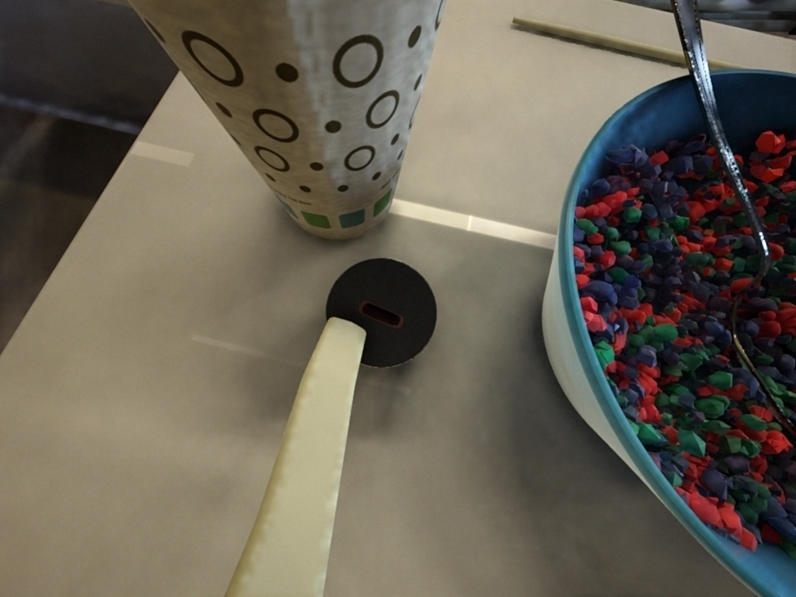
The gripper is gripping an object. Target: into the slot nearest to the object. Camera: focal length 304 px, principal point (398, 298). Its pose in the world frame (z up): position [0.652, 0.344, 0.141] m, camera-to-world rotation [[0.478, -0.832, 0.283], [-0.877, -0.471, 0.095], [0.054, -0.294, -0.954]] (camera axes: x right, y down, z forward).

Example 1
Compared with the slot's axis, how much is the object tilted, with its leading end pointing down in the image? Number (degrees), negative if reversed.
-10
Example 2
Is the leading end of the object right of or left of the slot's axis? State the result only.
left
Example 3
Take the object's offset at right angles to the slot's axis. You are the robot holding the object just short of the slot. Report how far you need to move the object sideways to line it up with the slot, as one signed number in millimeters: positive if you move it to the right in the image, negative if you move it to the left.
+9.8 mm
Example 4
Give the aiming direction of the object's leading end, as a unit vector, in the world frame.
[0.52, 0.23, -0.82]
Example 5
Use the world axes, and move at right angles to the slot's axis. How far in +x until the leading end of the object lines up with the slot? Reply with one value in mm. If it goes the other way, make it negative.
6.3
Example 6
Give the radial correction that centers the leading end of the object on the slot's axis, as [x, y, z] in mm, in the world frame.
[6.3, -7.6, 1.4]
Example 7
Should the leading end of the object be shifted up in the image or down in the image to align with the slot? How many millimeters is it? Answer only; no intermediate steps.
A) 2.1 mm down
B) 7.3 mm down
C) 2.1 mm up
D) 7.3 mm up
C
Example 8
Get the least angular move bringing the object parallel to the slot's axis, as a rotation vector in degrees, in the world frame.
[-5, 8, -1]
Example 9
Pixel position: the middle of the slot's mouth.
(381, 314)
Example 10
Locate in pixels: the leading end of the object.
(348, 324)
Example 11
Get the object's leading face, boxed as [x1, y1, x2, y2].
[332, 316, 363, 333]
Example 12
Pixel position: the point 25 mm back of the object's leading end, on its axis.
(331, 367)
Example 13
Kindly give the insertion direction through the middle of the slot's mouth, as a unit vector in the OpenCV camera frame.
[0.00, -0.14, 0.99]
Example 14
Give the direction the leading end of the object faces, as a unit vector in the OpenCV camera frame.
[0.00, -0.30, 0.95]
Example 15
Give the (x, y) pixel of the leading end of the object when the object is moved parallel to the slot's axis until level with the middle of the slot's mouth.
(350, 321)
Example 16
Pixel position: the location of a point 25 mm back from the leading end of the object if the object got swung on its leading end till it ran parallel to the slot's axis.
(330, 349)
